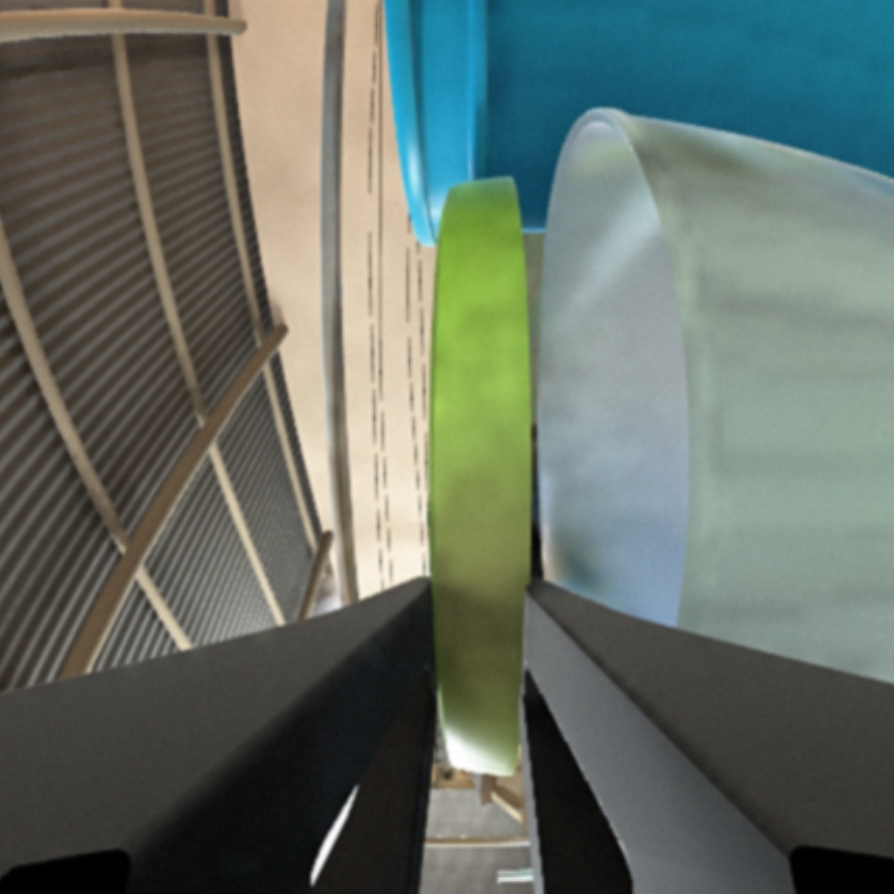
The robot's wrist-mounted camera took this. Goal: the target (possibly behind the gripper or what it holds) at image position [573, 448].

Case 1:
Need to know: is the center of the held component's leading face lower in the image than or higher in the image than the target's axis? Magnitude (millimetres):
5.9 mm lower
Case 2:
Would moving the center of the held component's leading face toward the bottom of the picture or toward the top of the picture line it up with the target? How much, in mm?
5.9 mm up
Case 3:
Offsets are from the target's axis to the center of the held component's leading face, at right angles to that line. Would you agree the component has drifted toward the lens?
No
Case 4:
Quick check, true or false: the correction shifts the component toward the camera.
True
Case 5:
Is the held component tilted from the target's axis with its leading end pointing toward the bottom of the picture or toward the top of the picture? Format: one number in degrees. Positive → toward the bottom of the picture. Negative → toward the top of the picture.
1
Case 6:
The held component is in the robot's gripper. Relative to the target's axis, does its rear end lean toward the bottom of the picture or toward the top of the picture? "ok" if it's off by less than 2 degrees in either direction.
ok
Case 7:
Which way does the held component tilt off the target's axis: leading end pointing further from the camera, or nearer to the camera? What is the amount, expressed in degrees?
1 degree nearer
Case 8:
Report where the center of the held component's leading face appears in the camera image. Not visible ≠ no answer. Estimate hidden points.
(506, 476)
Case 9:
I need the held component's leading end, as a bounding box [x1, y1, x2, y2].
[498, 177, 531, 775]
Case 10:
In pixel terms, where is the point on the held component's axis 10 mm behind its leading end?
(465, 476)
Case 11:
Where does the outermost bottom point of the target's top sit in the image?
(571, 747)
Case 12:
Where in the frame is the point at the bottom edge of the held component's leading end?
(504, 739)
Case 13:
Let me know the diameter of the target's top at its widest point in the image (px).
681
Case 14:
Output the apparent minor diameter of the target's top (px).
154
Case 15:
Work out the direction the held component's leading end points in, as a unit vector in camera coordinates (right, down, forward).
[1.00, 0.00, 0.00]
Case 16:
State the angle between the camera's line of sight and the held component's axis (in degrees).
87
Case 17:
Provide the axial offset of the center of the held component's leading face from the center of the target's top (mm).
13.1
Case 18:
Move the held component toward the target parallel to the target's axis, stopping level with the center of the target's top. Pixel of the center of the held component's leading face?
(560, 475)
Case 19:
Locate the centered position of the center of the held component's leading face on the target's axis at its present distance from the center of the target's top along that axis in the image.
(511, 449)
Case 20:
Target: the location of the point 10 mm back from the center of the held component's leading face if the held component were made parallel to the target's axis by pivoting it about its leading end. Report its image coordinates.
(465, 477)
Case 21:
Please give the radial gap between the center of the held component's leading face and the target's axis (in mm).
20.3
